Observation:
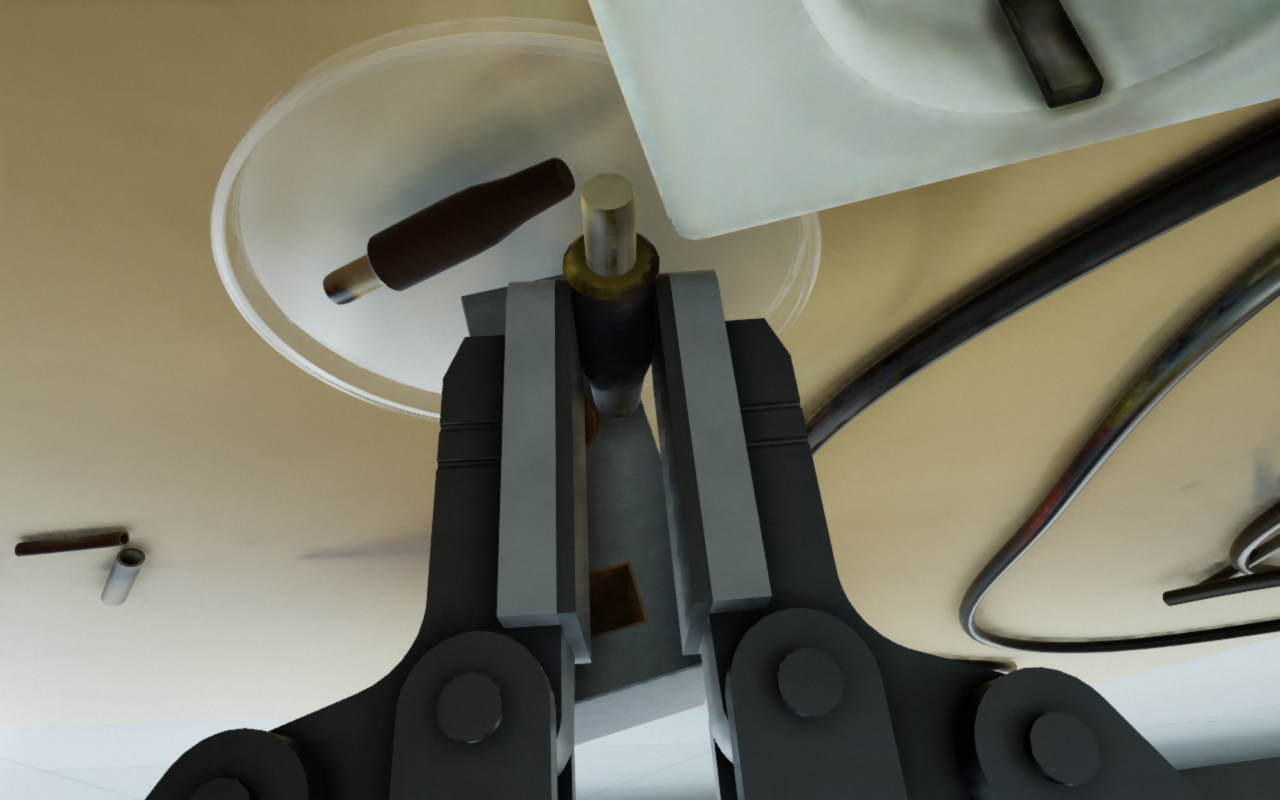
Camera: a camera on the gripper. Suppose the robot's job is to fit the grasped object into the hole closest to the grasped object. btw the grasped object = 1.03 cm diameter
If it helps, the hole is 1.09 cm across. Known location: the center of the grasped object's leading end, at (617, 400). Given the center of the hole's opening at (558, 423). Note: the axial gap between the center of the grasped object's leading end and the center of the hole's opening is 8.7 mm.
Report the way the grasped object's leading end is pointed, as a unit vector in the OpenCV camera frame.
[0.00, 0.53, 0.85]

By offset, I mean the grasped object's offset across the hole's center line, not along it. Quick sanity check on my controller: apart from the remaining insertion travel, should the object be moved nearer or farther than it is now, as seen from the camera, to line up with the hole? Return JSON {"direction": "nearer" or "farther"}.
{"direction": "farther"}

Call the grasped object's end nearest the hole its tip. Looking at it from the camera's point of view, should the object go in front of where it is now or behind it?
behind

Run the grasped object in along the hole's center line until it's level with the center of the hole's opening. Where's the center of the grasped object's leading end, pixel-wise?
(617, 430)

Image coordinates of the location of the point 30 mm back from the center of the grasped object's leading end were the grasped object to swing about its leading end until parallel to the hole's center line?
(616, 255)

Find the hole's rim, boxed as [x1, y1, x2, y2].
[521, 391, 595, 456]

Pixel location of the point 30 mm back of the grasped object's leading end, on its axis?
(610, 248)

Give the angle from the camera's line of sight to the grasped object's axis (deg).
31.8°

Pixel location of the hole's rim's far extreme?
(556, 390)

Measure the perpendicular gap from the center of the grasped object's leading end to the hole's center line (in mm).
8.8 mm
